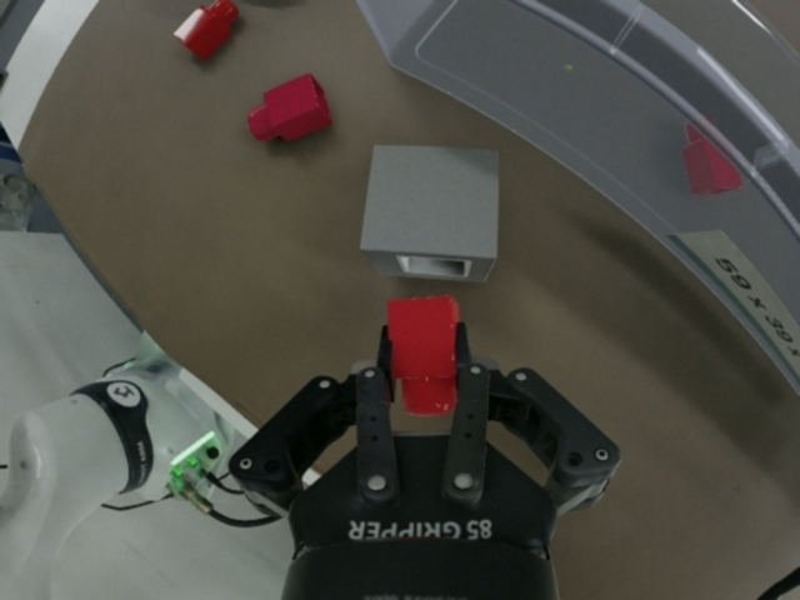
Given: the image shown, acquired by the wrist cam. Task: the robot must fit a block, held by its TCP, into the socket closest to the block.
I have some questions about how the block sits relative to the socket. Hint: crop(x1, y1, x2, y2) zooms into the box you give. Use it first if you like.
crop(310, 210, 550, 450)
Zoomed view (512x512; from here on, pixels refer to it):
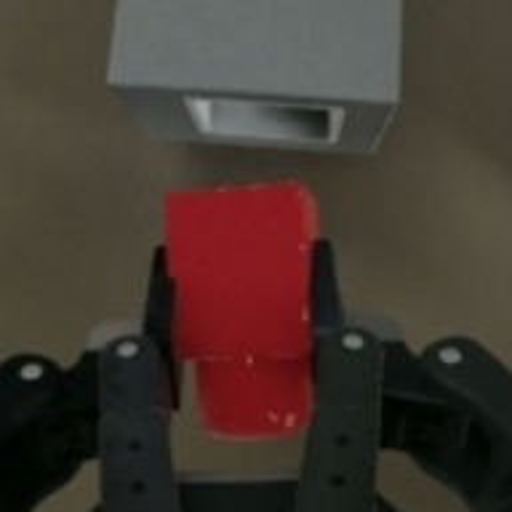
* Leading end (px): [244, 197]
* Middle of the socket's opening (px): [266, 121]
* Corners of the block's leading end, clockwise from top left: [162, 192], [301, 180], [316, 202], [197, 211]
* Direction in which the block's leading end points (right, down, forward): [-0.04, -0.98, 0.18]
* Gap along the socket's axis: 20 mm
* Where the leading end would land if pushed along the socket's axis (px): [251, 118]
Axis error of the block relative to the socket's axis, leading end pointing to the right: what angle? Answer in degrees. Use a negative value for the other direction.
-8
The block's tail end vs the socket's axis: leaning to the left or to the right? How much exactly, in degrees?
8° right
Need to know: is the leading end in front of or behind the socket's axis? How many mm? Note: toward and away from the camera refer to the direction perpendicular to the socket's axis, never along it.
Hard to tell from this view: somewhere between 4 mm in front and 9 mm behind. A closer look or another angle would help.
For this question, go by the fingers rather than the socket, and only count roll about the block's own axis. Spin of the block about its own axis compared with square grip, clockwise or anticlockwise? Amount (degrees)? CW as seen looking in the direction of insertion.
9° anticlockwise
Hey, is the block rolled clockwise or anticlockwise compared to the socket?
Anticlockwise
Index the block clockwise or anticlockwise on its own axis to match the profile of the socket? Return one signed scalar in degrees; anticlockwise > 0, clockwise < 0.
-8
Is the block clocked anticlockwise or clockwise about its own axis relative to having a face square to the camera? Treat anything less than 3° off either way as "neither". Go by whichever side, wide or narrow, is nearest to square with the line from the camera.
Anticlockwise
